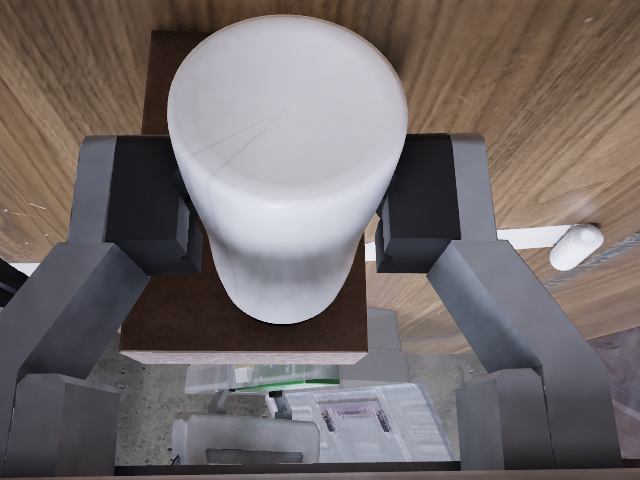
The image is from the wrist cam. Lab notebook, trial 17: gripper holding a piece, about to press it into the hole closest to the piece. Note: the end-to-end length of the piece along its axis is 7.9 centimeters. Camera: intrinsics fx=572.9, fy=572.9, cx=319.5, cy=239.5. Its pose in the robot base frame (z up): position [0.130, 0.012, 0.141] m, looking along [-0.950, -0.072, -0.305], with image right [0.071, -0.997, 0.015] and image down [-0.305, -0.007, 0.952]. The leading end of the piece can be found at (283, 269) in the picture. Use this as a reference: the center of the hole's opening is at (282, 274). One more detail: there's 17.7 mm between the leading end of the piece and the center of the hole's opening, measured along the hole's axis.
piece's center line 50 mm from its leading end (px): (285, 193)
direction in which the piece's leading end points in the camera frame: [-0.07, 0.32, 0.95]
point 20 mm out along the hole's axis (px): (283, 254)
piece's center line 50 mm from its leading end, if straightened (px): (285, 196)
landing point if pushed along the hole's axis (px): (282, 285)
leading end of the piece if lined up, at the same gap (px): (283, 257)

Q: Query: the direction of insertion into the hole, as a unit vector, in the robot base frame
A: [-1.00, 0.00, 0.00]

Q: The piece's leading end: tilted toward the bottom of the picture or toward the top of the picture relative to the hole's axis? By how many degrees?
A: down, 1°

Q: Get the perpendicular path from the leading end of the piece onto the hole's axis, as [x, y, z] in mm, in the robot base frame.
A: [0.0, 0.0, -3.4]

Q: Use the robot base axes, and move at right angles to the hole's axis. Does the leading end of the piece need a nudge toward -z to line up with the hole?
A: yes

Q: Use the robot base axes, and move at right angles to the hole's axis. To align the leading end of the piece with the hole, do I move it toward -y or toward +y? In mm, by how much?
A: 0 mm

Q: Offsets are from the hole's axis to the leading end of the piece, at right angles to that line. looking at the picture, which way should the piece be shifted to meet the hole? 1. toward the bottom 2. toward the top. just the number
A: 2

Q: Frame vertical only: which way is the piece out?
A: Toward the bottom
